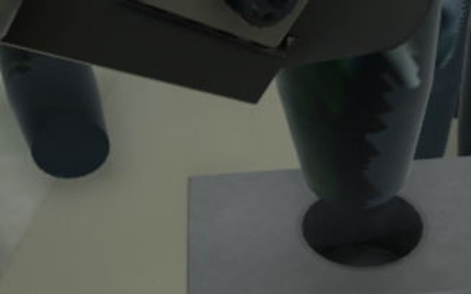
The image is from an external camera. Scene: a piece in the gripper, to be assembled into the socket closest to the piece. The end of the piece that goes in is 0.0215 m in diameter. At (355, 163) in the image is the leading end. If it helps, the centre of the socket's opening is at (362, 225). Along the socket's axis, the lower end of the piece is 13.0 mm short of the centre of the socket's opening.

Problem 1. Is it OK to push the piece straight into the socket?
Not yet. Swing the piece's rear end 19° away from the camera, pivoting on its leading end. Shift the piece 1.4 mm right and 1.3 mm towards the camera. Then push it straight in.
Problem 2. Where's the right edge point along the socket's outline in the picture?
(423, 226)
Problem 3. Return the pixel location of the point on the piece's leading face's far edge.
(356, 118)
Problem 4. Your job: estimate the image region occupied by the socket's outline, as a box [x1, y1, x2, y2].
[301, 187, 423, 267]
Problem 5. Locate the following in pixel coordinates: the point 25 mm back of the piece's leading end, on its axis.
(353, 62)
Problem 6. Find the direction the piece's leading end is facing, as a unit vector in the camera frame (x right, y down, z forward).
[0.00, 0.45, 0.90]
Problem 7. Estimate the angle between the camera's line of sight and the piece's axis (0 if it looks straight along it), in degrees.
35°
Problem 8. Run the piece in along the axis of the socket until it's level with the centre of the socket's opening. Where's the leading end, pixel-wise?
(355, 220)
